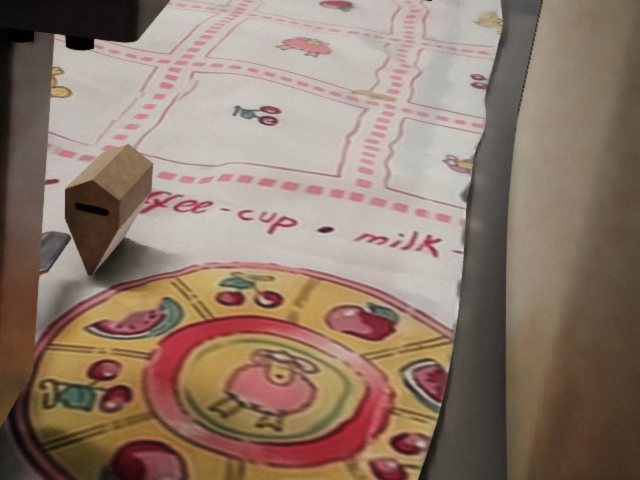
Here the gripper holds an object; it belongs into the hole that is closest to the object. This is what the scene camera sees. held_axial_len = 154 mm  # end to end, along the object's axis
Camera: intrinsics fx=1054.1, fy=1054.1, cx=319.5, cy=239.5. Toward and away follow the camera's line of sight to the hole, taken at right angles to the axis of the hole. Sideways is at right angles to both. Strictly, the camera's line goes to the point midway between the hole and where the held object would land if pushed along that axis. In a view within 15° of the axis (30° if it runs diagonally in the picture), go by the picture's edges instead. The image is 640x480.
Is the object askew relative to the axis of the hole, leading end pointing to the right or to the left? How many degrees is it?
3° left
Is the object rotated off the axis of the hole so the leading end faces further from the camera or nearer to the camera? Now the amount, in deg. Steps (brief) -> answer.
If it were straight, the object would be seen about 36° from end-on
It's seen about 28° from end-on
Its tail end leans 36 - 28 = 8° nearer to the camera, so its leading end points further from the camera
Answer: 8° further
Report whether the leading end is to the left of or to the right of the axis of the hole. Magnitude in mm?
1.7 mm left
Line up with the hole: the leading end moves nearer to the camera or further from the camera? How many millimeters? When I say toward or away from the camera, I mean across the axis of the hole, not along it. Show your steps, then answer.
Leading end at (59,232), hole at (91,209)
Gap along the axis ≈ 0.9 mm
Pushed straight in, it lands at (60,230)
Its miss has a component of 36.4 px further from the camera
Scale that way ≈ 3.51 px/mm
Offset = 36.4 / 3.51 = 10.4 mm
Answer: 10.4 mm nearer
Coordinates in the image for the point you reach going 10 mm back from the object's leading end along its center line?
(46,249)
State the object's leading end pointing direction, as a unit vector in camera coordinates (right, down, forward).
[0.06, -0.39, 0.92]
